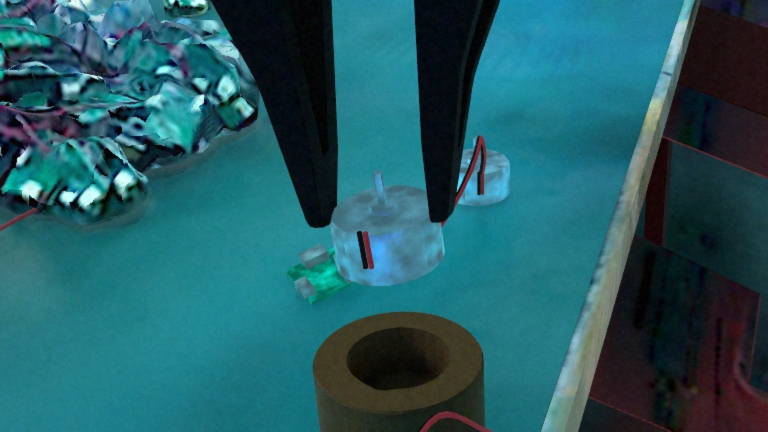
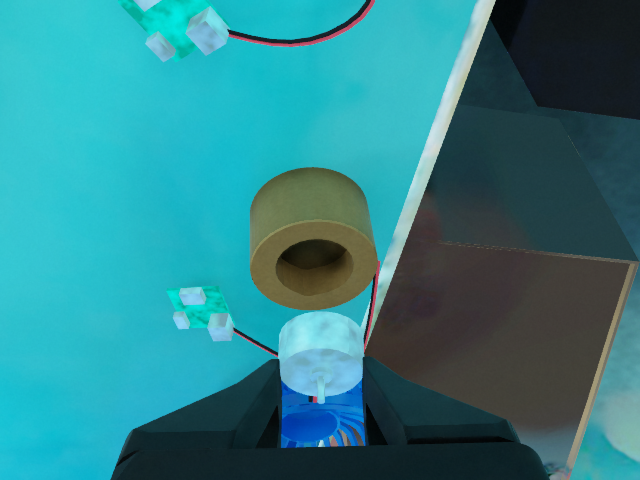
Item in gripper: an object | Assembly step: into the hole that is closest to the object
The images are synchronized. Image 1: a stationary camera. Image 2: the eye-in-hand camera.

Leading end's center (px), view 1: (390,256)
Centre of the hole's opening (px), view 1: (397,357)
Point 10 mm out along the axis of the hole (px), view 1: (395,322)
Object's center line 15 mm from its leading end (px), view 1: (381,196)
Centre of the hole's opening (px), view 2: (314,268)
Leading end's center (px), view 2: (321,338)
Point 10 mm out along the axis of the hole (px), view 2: (316,292)
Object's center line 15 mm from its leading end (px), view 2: (321,382)
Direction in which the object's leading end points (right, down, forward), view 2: [0.00, -0.70, 0.72]
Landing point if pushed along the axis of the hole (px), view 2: (314,269)
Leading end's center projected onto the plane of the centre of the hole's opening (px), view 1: (397,358)

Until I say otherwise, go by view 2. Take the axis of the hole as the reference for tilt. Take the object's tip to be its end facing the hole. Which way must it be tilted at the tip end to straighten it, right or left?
left

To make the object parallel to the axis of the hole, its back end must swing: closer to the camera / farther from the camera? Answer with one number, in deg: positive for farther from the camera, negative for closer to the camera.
-0.8
